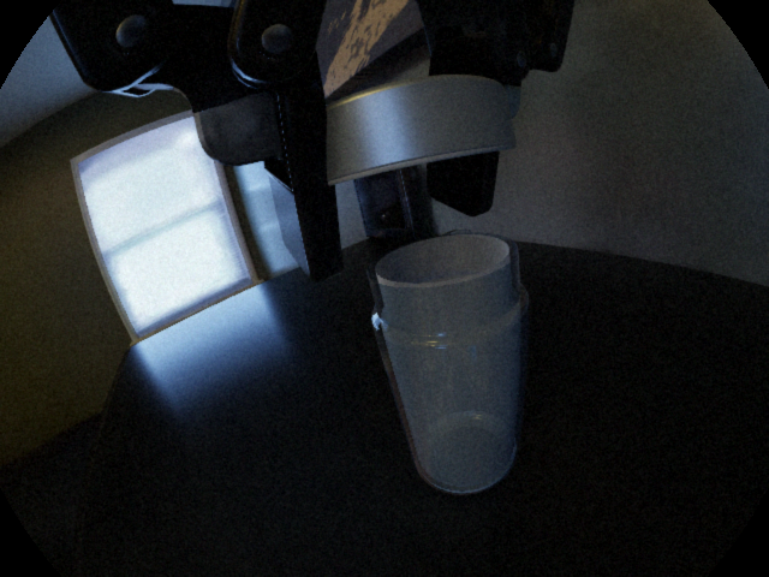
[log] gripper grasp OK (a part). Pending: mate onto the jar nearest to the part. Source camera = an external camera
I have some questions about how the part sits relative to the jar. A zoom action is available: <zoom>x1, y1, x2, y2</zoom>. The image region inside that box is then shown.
<zoom>160, 0, 640, 480</zoom>
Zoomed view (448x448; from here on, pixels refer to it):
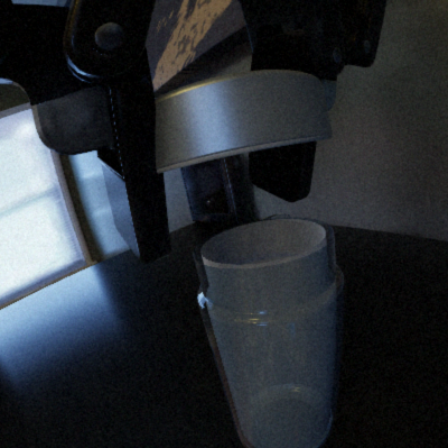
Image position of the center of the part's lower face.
(236, 153)
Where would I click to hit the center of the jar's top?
(268, 274)
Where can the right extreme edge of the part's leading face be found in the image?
(328, 138)
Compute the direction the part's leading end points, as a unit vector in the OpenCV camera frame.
[0.23, 0.89, 0.38]
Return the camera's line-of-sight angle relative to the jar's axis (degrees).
64
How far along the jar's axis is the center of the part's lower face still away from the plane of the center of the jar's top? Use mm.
34.8 mm
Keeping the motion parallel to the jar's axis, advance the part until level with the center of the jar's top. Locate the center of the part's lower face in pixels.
(261, 287)
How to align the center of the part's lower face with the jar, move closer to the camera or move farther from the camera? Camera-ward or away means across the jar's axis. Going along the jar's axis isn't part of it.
farther
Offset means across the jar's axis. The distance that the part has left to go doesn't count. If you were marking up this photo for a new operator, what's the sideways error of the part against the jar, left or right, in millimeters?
Left, 2.4 mm
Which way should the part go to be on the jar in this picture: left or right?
right
